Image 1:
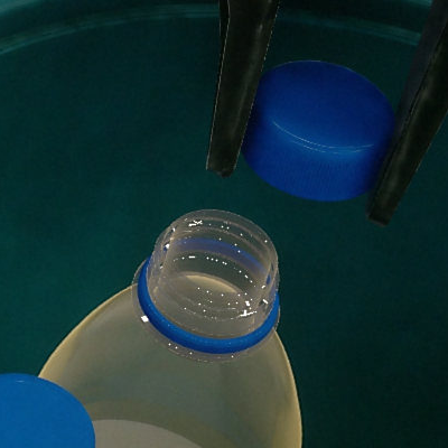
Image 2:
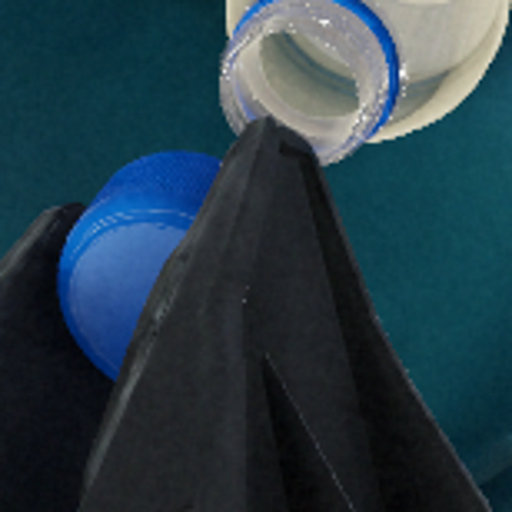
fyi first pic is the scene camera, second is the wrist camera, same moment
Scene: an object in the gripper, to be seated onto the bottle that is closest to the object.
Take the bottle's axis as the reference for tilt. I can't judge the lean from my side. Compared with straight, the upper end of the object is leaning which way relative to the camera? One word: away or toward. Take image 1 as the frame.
away

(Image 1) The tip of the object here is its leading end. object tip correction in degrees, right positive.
-2

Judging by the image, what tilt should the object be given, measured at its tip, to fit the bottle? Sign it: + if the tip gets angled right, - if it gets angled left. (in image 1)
-2°

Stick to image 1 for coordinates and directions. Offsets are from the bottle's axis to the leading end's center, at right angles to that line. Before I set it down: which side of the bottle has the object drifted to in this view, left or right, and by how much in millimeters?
Right, 11.3 millimeters

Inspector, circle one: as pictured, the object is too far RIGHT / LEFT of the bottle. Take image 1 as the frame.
Right

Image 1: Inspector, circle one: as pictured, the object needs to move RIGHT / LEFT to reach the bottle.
Left

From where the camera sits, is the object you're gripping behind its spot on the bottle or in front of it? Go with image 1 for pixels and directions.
Behind
